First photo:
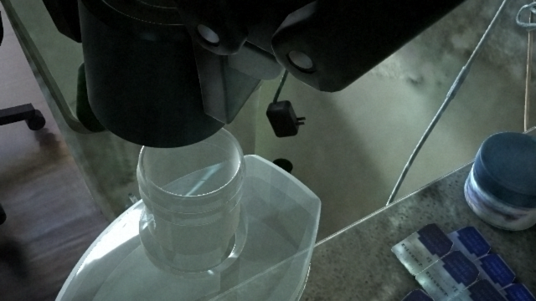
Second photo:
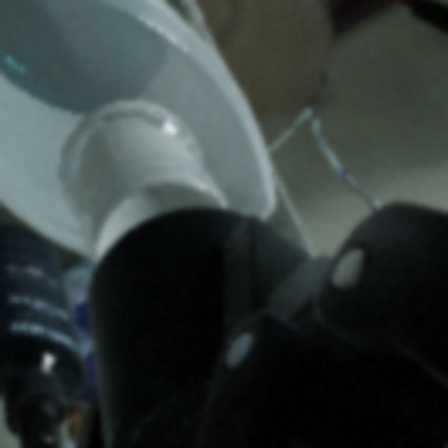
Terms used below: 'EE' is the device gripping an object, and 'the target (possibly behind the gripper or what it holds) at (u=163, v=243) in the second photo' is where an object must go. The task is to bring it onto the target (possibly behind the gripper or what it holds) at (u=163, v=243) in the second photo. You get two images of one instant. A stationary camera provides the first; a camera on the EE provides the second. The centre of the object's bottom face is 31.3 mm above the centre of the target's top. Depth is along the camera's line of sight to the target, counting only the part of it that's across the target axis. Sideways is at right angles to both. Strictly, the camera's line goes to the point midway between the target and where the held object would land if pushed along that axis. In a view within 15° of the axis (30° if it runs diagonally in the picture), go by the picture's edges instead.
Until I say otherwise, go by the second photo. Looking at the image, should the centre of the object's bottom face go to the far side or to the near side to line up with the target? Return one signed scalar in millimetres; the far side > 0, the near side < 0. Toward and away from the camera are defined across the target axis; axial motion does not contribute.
7
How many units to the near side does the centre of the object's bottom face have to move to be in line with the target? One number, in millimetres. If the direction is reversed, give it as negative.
-7
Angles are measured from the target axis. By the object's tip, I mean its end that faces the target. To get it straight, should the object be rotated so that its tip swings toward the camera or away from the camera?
Away from the camera
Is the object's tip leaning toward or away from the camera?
It's leaning toward the camera.
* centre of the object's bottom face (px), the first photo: [163, 91]
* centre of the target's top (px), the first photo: [191, 157]
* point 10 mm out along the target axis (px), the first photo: [190, 136]
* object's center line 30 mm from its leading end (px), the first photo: [166, 9]
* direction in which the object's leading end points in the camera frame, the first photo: [-0.16, 0.60, 0.79]
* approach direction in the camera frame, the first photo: [-0.07, 0.66, 0.75]
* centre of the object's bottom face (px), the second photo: [189, 292]
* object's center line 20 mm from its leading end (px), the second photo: [209, 361]
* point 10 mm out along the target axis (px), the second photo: [174, 264]
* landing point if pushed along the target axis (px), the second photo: [155, 219]
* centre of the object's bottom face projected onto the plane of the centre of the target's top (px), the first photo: [170, 162]
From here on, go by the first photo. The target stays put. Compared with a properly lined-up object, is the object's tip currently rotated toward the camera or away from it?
The tip is rotated 5° away from the camera.
